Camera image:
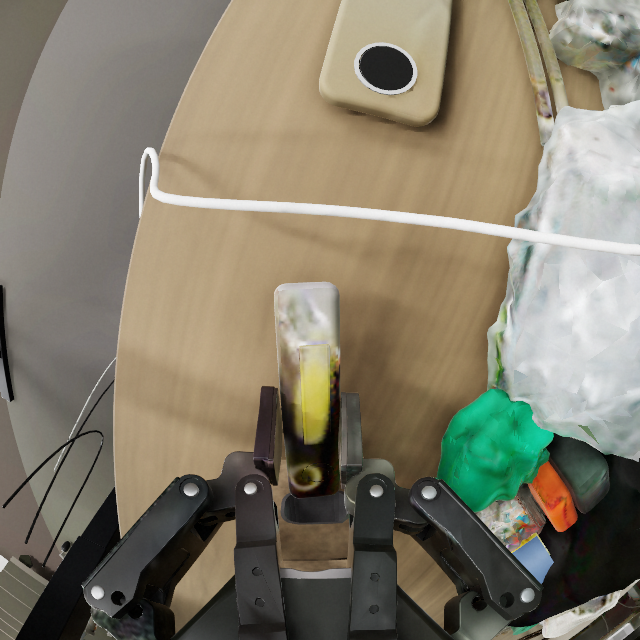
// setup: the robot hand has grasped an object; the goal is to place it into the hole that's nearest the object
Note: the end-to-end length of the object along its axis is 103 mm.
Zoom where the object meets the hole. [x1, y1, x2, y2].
[210, 290, 480, 560]
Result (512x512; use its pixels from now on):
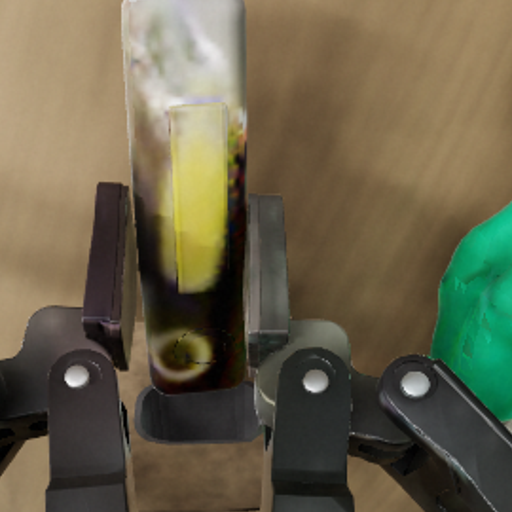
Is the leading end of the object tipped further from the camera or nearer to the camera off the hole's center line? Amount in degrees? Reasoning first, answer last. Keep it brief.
If it were straight, the object would be seen about 45° from end-on
It's seen about 46° from end-on
Its rear end leans 46 - 45 = 1° further from the camera, so its leading end points nearer to the camera
=> Nearer, 1 deg
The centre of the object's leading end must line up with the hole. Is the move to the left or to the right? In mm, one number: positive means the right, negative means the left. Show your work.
Leading end at (197,381), hole at (201,411)
Gap along the axis ≈ 2.3 mm
Pushed straight in, it lands at (198,387)
Its miss has a component of 1.2 px to the left
Scale that way ≈ 3.82 px/mm
Offset = 1.2 / 3.82 = 0.3 mm
=> 0.3
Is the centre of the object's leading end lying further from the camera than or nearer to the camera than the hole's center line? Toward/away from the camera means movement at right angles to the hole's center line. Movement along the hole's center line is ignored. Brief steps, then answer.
Leading end at (197,381), hole at (201,411)
Gap along the axis ≈ 2.3 mm
Pushed straight in, it lands at (198,387)
Its miss has a component of 24.1 px further from the camera
Scale that way ≈ 2.62 px/mm
Offset = 24.1 / 2.62 = 9.2 mm
=> Further
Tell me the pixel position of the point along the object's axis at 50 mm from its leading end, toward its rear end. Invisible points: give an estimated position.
(190,222)
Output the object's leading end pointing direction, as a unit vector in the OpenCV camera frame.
[0.02, 0.97, 0.23]
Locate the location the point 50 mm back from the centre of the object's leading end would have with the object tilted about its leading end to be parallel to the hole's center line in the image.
(188,224)
